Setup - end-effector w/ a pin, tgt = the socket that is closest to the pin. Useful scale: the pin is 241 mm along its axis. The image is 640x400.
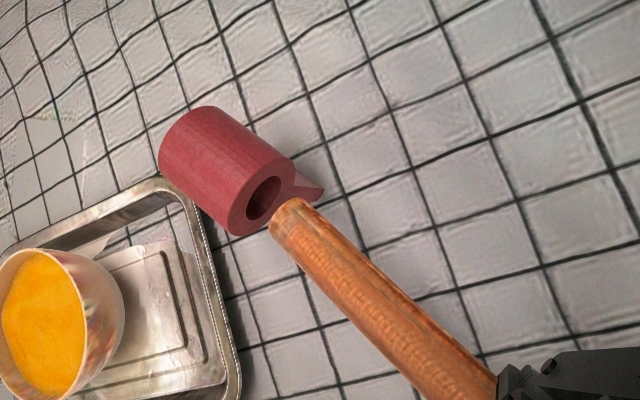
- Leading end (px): [285, 215]
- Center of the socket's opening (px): [263, 198]
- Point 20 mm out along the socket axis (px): [292, 220]
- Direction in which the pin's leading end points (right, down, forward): [-0.67, -0.60, 0.44]
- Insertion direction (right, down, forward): [-0.75, -0.56, 0.35]
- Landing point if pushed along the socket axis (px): [263, 198]
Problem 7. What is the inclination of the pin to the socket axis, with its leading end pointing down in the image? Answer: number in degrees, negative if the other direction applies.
-5
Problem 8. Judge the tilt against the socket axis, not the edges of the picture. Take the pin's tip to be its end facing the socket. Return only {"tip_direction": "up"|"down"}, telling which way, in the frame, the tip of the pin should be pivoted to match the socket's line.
{"tip_direction": "down"}
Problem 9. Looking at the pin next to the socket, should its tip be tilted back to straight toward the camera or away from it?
Its tip should be tilted back toward the camera.
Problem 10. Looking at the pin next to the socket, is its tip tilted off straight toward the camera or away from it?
Its tip is tilted off away from the camera.
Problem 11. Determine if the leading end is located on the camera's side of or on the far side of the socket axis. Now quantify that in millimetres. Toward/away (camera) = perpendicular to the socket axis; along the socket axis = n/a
0.0 mm
